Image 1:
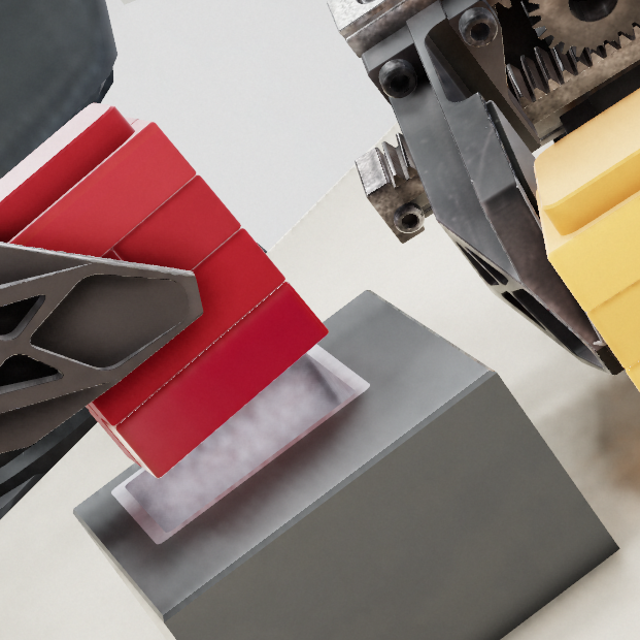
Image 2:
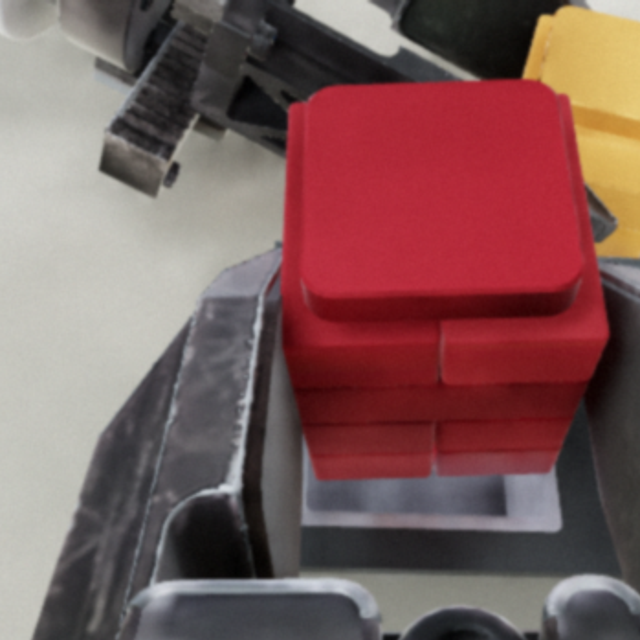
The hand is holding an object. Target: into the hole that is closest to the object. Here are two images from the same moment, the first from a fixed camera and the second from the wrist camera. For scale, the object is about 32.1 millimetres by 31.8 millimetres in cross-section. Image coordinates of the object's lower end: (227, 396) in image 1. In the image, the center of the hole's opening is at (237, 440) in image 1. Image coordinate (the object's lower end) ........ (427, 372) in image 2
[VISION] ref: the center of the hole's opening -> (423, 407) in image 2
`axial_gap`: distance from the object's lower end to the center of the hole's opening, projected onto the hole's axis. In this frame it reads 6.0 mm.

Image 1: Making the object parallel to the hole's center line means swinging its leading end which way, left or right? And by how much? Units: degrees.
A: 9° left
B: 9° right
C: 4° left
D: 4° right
C

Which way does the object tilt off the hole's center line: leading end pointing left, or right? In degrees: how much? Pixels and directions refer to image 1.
4° right

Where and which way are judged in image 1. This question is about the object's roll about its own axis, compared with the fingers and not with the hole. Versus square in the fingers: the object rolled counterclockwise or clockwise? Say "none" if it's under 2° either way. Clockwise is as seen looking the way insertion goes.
none

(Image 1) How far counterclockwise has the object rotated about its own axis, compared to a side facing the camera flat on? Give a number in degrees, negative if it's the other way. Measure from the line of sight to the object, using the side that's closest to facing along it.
+4

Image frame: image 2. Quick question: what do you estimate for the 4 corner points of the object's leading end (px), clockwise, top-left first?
(318, 283), (527, 276), (552, 474), (314, 481)

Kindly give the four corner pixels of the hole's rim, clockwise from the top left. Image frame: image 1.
(123, 486), (304, 351), (357, 391), (167, 534)

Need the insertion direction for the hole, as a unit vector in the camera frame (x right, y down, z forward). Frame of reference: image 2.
[-0.08, 0.54, 0.84]

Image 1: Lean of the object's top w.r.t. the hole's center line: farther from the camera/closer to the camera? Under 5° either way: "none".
farther

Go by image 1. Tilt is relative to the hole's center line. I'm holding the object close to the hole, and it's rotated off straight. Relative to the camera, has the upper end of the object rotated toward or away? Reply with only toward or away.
away

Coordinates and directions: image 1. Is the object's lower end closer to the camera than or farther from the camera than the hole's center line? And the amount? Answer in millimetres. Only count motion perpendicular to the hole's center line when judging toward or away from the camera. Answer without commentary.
0.2 mm farther

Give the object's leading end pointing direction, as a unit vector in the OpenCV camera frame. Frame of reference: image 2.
[0.03, 0.49, 0.87]

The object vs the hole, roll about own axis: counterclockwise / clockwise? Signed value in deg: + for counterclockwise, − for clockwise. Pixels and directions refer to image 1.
+1

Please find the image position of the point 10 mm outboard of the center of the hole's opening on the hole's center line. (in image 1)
(197, 385)

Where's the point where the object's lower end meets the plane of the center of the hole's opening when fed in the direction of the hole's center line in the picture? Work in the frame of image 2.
(422, 392)

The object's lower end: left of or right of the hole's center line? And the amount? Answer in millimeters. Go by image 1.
2.4 mm right

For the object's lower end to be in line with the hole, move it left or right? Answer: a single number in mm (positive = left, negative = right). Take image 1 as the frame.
+2.4

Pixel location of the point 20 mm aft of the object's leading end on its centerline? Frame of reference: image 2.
(431, 300)

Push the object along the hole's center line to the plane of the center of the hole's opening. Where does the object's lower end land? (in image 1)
(250, 429)

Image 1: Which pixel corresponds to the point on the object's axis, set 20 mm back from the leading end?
(137, 289)

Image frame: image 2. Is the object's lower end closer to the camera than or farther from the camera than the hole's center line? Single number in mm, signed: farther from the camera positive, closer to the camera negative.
+2.3

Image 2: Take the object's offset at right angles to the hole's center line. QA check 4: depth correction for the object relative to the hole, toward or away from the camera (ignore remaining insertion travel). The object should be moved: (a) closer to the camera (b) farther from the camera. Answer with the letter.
a
